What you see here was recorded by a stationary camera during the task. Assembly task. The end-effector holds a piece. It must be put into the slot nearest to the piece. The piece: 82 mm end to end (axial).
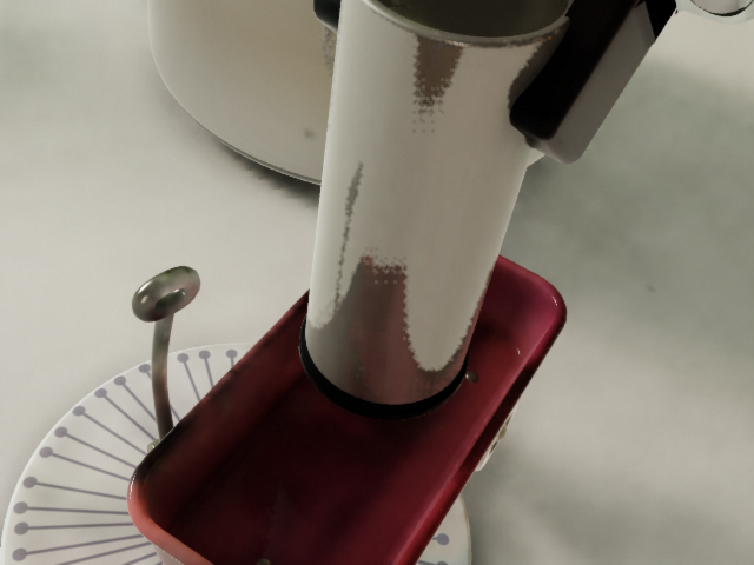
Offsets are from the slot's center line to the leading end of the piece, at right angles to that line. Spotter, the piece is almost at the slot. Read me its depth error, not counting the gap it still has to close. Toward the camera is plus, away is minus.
-6.1 mm

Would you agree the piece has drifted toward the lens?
No

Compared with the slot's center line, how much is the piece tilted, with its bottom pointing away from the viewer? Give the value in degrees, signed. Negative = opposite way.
1

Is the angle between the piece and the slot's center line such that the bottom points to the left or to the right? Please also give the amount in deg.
right, 1 deg

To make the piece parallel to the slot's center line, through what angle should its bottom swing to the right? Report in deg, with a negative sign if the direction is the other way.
-1
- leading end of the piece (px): [383, 350]
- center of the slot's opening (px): [376, 384]
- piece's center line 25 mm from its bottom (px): [401, 265]
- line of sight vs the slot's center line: 38 deg
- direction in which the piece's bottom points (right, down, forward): [-0.13, 0.67, 0.73]
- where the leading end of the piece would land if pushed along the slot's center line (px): [380, 361]
